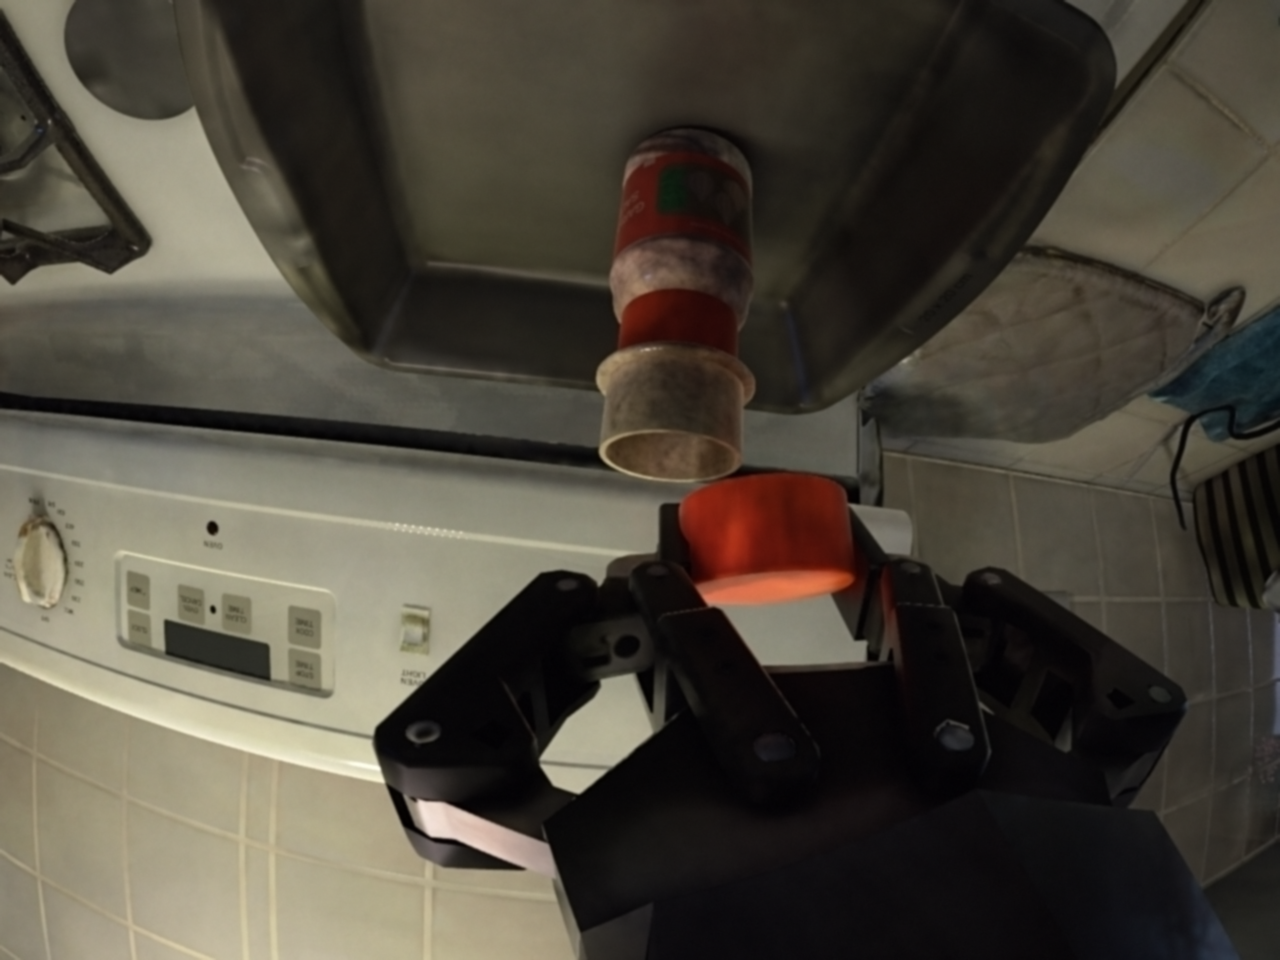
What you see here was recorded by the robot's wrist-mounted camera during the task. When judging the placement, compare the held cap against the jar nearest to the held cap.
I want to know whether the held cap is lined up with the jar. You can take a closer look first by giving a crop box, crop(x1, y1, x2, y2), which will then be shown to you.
crop(490, 250, 1000, 760)
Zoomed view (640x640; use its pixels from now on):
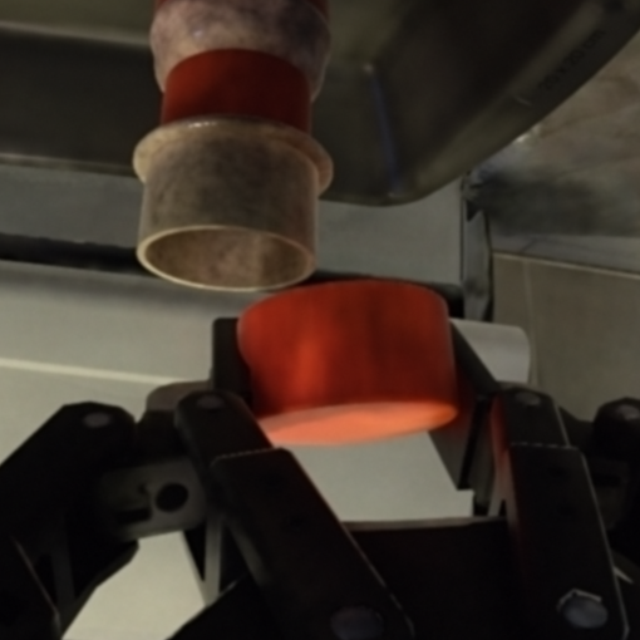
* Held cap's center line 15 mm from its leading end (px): [348, 389]
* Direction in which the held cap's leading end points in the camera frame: [-0.01, -0.93, 0.36]

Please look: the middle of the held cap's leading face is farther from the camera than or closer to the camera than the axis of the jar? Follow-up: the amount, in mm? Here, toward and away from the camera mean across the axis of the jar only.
1.7 mm closer

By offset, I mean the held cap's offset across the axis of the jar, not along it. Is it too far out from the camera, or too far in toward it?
Too far in toward the camera, 1.7 mm.

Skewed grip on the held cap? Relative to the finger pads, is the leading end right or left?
Left
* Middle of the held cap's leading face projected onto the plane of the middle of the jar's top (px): [343, 263]

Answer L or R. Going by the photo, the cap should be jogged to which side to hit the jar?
L

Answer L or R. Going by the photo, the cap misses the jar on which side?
R

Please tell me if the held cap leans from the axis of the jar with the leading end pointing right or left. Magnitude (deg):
5° left

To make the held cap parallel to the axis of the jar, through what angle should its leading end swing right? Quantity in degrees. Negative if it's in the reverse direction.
+5
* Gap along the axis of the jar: 12.2 mm
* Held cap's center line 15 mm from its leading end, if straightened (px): [341, 390]

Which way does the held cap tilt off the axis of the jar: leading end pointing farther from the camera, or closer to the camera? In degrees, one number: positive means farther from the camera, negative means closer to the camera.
+2

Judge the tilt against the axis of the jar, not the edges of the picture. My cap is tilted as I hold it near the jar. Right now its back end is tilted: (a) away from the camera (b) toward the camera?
b
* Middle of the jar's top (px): [226, 262]
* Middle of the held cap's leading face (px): [342, 318]
